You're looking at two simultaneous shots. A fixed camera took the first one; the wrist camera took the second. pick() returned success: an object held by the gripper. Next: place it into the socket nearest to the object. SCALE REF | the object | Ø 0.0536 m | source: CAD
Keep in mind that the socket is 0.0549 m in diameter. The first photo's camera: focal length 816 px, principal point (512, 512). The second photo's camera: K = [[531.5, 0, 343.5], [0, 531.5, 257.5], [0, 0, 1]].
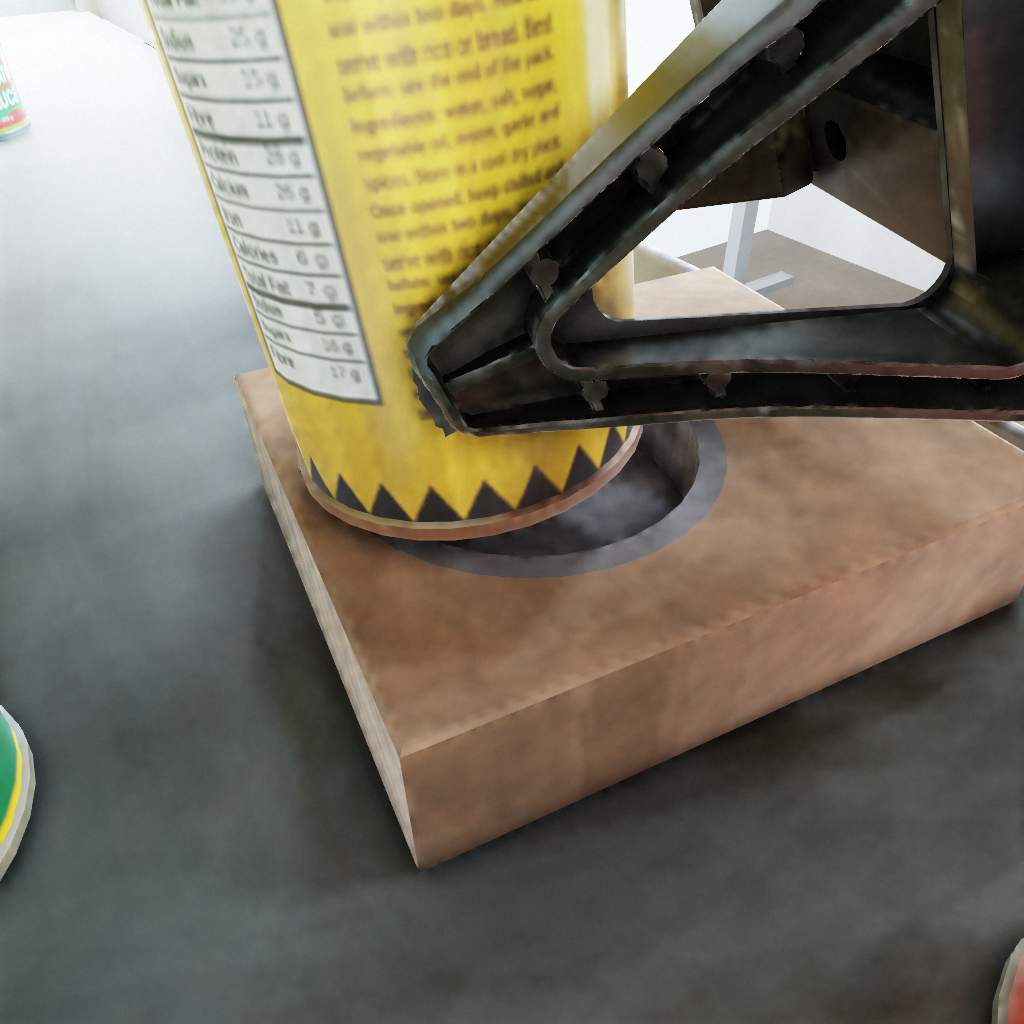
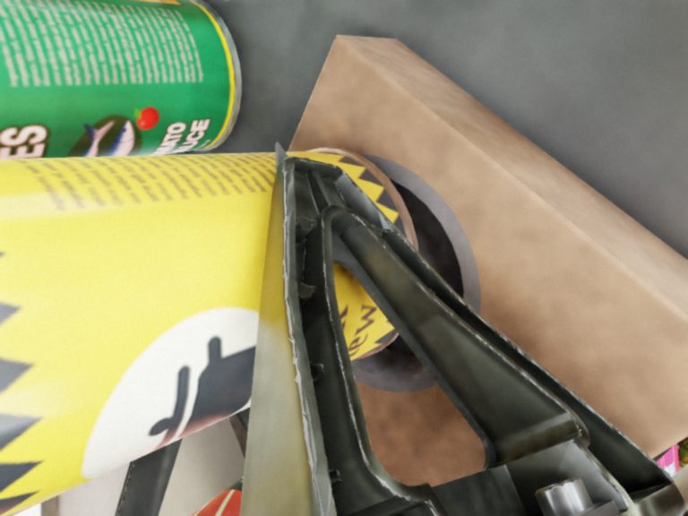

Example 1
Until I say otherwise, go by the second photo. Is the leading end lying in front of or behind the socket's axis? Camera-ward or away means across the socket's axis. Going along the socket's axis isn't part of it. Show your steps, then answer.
The second photo: leading end at (333, 254), socket at (366, 278)
The first photo: leading end at (470, 428), socket at (528, 442)
Let g be the gap along the axis, d the offset away from the second photo's camera, and s the offset downward in the second photo
s ≈ -9.0 mm
In the second photo it looks 4.8 mm out along the axis: 0.66 g + 0.75 d + 0.04 s = 4.8
In the first photo it looks 2.2 mm out along the axis: 0.82 g - 0.57 d - 0.01 s = 2.2
Solving: g = 4.6 mm, d = 2.9 mm
Answer: behind

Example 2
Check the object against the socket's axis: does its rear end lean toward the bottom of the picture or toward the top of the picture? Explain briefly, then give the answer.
Leading end at (333, 254)
50 mm back along its center line: (151, 296)
If it were straight, that would be at (162, 324)
The difference has a component of 29.6 px toward the top of the picture
At about 5.33 px/mm, that's 29.6 / 5.33 = 5.6 mm
Its rear end leans asin(5.6 / 50) = 6° that way, so its leading end points toward the bottom of the picture
Answer: up
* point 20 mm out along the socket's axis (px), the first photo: (528, 330)
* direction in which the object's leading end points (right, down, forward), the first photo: [0.12, 0.76, 0.63]
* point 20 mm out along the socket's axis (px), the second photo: (314, 303)
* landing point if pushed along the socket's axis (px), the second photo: (344, 250)
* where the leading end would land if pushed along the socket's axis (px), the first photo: (472, 451)
